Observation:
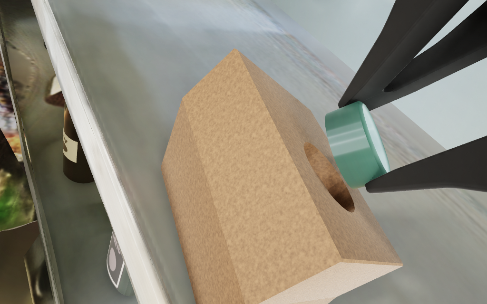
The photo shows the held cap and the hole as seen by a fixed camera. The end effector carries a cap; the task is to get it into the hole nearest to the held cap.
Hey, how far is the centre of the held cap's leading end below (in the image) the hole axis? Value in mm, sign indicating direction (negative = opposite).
-5.0
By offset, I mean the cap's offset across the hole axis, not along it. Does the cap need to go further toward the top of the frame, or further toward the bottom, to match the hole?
Further toward the bottom
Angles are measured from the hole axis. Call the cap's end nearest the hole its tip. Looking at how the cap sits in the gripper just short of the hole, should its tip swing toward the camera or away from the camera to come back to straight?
Its tip should swing 3.6° toward the camera.
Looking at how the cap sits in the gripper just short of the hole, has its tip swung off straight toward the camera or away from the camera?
Its tip has swung 3.6° away from the camera.
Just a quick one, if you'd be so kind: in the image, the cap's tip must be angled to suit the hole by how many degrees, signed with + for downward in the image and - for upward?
+15.4°
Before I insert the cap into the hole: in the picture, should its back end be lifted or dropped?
Lifted
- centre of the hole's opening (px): (329, 175)
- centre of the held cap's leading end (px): (341, 150)
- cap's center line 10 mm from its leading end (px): (370, 140)
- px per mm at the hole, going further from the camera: 0.6
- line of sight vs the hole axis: 77.1°
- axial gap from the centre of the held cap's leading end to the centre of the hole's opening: 8.9 mm
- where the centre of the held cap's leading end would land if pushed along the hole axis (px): (320, 164)
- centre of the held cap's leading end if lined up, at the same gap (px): (350, 162)
